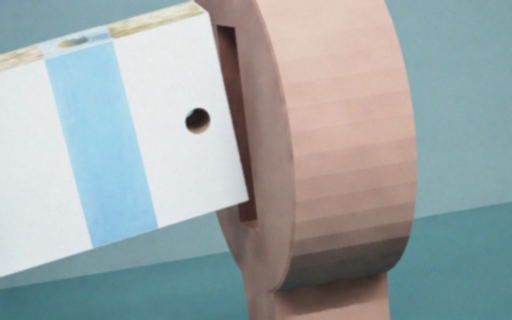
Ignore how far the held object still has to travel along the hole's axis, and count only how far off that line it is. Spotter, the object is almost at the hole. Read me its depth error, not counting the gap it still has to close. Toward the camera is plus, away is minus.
+7 mm

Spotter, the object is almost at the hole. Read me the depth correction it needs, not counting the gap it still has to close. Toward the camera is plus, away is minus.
-7 mm

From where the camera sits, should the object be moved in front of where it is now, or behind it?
behind

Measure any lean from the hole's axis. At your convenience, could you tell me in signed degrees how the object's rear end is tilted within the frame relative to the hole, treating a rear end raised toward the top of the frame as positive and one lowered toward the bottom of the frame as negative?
-7.6°

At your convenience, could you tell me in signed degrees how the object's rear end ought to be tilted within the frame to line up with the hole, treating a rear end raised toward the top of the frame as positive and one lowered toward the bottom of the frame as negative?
+7.6°

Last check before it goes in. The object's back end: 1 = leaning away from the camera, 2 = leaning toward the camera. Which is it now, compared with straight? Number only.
1

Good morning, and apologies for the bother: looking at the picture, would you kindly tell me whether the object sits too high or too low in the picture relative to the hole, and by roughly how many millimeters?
Too high, by 8 mm

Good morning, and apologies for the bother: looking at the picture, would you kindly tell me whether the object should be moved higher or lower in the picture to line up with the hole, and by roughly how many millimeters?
Lower, by 8 mm
